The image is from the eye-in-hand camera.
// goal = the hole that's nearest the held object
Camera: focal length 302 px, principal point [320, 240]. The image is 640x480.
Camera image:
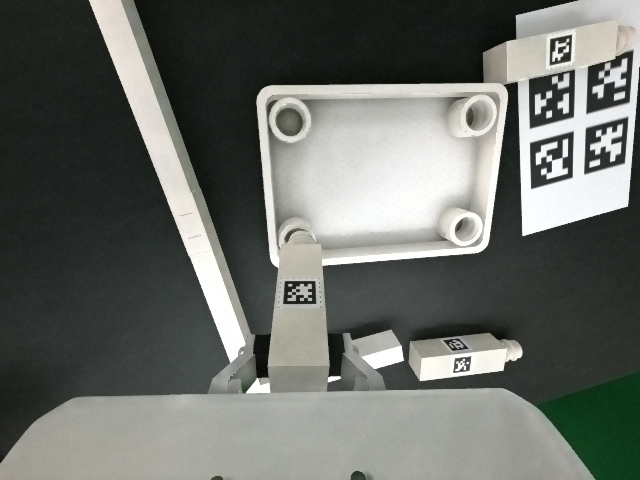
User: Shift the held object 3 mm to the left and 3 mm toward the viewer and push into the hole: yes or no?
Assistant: No. That move goes the wrong way. Tilt the held object's back end 9 degrees to the right and 18 degrees toward the viewer, pivoting on its leading end. Shift the held object 3 mm to the left and 3 mm away from the viewer. Then slide it straight in.
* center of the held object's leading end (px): [301, 239]
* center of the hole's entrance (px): [297, 241]
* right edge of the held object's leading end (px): [313, 238]
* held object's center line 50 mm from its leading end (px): [300, 280]
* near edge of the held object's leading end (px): [298, 230]
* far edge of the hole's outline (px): [301, 254]
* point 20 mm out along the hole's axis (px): [299, 248]
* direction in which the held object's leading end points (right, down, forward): [-0.04, -0.58, 0.81]
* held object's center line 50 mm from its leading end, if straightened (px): [306, 260]
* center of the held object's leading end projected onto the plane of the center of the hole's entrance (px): [300, 237]
